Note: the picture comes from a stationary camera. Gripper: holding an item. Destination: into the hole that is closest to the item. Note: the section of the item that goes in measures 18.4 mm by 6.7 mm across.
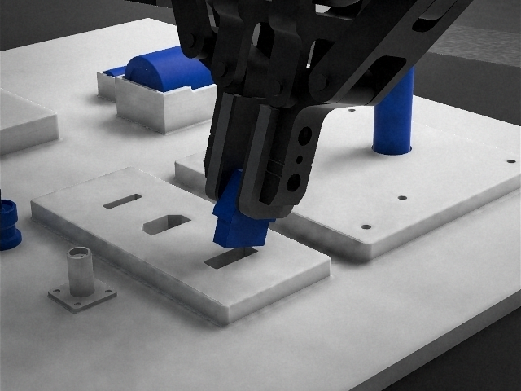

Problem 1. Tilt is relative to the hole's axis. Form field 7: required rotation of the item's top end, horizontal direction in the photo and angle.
Left, 13°
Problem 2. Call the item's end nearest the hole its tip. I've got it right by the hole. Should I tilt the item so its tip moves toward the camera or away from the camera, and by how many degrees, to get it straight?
Tip away from the camera, 10°
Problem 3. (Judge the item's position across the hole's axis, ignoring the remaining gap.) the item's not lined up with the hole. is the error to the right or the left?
to the right
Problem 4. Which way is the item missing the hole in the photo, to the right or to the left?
It's missing it to the right.
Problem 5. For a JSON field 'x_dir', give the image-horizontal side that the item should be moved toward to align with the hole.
left
